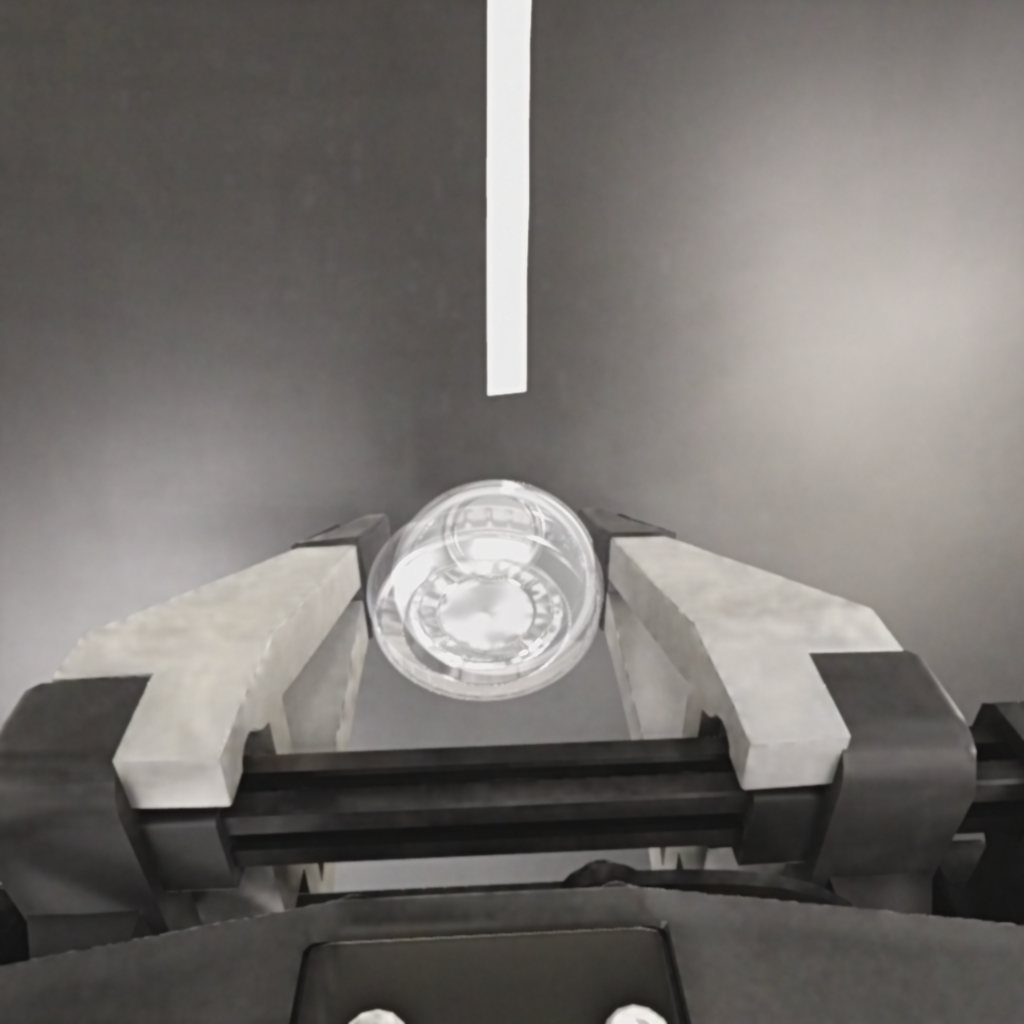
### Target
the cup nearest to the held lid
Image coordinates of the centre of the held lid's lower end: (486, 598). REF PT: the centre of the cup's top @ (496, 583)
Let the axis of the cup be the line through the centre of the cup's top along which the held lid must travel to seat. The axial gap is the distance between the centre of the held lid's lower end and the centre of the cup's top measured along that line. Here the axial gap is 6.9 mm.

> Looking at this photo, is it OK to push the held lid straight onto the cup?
No. Swing the held lid's rear end 17° nearer to the camera, pivoting on its leading end. Shift the held lid 2.1 mm to the right. Then slide it straight on.
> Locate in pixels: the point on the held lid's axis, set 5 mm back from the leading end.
(486, 615)
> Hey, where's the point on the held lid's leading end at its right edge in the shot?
(604, 595)
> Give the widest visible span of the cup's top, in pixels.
210 px
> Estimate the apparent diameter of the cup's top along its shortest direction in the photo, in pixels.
195 px
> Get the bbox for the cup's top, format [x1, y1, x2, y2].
[390, 481, 600, 677]
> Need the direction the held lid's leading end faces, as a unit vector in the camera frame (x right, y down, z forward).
[-0.05, -0.54, 0.84]
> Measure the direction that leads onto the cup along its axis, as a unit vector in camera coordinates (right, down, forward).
[-0.03, -0.28, 0.96]
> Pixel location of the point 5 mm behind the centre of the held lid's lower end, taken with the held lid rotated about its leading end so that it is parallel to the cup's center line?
(486, 608)
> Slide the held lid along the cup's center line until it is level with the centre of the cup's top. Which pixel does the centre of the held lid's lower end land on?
(486, 585)
